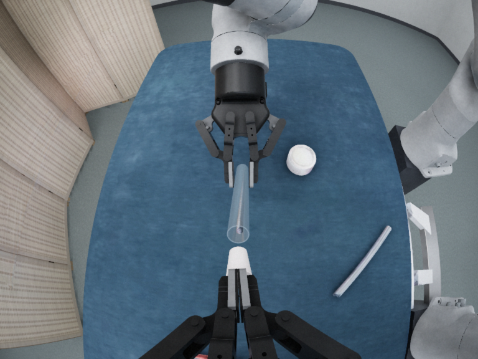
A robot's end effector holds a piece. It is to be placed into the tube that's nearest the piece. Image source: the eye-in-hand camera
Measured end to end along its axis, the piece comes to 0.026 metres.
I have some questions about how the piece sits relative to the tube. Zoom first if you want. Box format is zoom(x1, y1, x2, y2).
zoom(170, 200, 270, 300)
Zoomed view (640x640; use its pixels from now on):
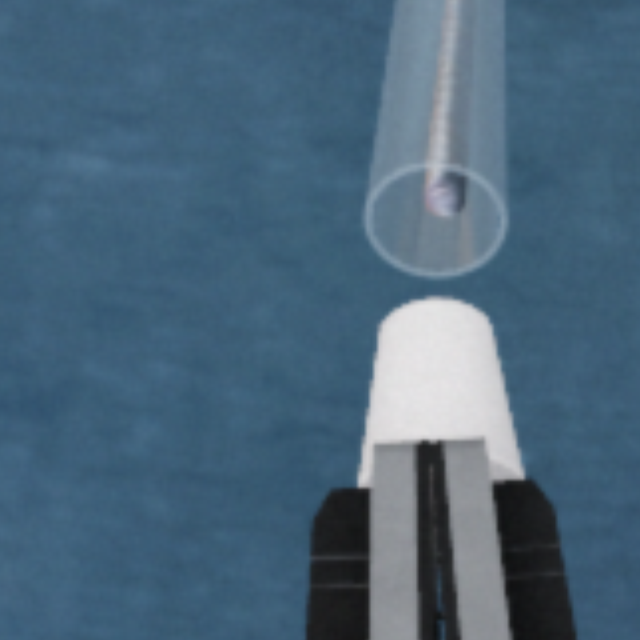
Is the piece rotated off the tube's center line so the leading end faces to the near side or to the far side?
near side
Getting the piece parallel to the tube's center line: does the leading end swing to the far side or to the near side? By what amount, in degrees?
far side, 14°
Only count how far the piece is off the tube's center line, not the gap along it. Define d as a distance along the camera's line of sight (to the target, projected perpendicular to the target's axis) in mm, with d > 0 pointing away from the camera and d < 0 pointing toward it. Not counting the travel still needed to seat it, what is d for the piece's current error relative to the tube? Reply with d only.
4.0
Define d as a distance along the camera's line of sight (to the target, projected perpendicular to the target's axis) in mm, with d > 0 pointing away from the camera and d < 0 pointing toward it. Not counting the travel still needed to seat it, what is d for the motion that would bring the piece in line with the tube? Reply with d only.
-4.0
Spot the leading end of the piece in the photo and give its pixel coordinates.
[435, 328]
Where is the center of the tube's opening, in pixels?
[435, 223]
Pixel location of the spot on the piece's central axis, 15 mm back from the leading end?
[439, 421]
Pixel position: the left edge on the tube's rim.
[371, 219]
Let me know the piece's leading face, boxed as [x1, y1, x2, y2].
[379, 295, 491, 359]
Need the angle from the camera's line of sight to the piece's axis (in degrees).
55°
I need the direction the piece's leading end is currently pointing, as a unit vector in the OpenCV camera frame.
[-0.03, -0.58, 0.82]
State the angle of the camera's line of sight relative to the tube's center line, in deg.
36°
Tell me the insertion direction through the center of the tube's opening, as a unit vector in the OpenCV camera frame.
[0.03, -0.35, 0.94]
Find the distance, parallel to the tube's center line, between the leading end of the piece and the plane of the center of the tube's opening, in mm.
19.2 mm
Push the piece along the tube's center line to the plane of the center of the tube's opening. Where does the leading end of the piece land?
[439, 245]
